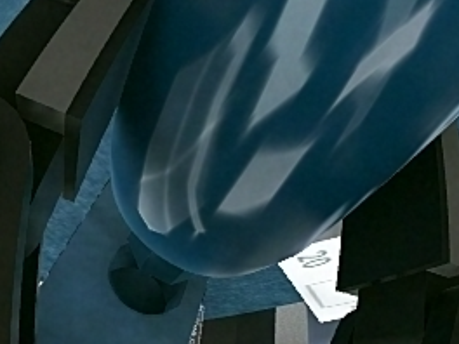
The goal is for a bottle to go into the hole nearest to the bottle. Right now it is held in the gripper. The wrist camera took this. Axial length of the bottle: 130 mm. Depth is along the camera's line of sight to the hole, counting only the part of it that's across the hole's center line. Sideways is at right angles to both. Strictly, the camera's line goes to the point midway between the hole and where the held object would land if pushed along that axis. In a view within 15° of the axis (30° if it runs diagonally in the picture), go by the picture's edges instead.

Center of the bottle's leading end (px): (169,245)
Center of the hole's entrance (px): (148,276)
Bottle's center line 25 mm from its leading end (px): (204,194)
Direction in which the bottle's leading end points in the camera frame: [-0.37, 0.58, 0.72]
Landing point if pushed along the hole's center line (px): (153,266)
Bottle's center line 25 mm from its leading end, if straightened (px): (211,185)
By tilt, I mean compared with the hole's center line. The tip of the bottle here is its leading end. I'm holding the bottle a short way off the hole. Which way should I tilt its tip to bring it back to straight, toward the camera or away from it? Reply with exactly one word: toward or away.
toward
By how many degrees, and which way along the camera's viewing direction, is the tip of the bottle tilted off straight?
8° away from the camera
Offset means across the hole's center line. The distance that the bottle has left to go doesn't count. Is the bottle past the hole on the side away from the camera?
Yes
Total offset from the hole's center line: 3.5 mm
